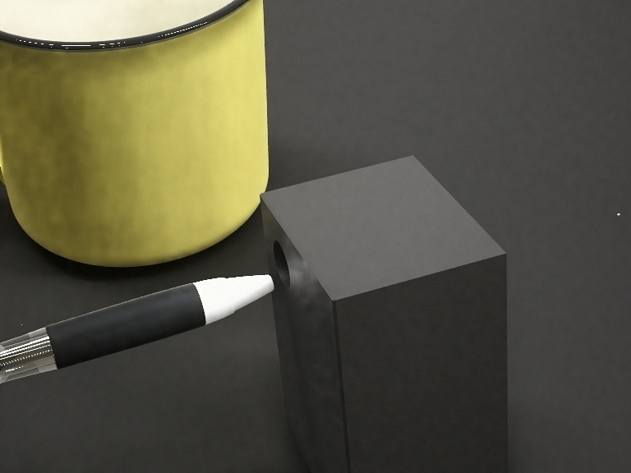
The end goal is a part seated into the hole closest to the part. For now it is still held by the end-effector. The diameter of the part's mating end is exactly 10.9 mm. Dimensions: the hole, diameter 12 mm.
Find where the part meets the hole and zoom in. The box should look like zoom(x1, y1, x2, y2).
zoom(80, 180, 300, 400)
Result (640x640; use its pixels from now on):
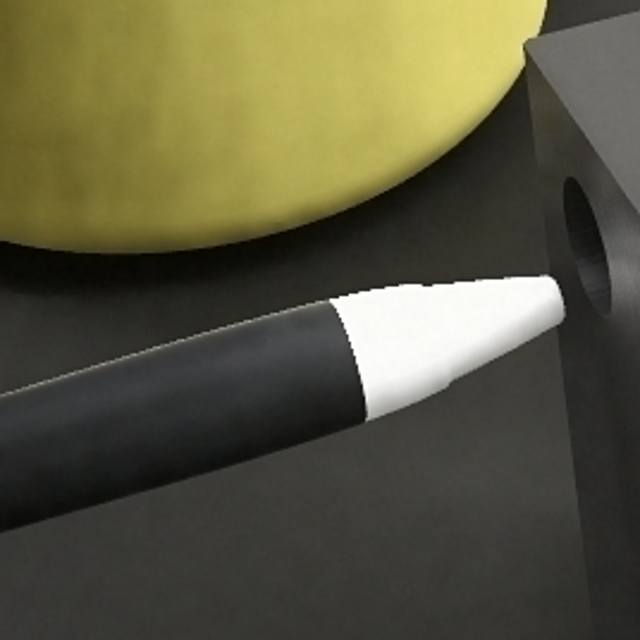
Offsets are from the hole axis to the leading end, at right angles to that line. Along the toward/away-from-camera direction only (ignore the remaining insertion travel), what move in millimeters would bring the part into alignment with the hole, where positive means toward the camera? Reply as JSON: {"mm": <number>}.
{"mm": 3}
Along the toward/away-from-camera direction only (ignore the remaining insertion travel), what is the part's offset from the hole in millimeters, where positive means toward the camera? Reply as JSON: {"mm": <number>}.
{"mm": -3}
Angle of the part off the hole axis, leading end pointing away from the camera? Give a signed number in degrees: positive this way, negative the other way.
0
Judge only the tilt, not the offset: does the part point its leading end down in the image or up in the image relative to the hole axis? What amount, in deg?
Up, 2 degrees
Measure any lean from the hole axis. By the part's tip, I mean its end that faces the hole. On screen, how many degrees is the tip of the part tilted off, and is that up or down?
2°, up
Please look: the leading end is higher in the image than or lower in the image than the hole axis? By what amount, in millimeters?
Lower, 3 mm
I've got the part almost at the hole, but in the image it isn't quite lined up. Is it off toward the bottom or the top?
bottom
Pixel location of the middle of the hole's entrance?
[587, 247]
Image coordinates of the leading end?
[557, 298]
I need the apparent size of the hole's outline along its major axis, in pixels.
146 px
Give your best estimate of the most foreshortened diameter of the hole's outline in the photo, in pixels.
32 px
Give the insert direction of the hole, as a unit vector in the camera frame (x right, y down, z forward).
[0.94, -0.24, 0.25]
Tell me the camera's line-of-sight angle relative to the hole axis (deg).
77 degrees
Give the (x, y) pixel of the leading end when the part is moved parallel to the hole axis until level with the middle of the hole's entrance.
[590, 289]
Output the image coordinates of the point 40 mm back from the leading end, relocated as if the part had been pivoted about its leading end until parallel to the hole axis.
[84, 424]
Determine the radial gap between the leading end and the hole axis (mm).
4 mm
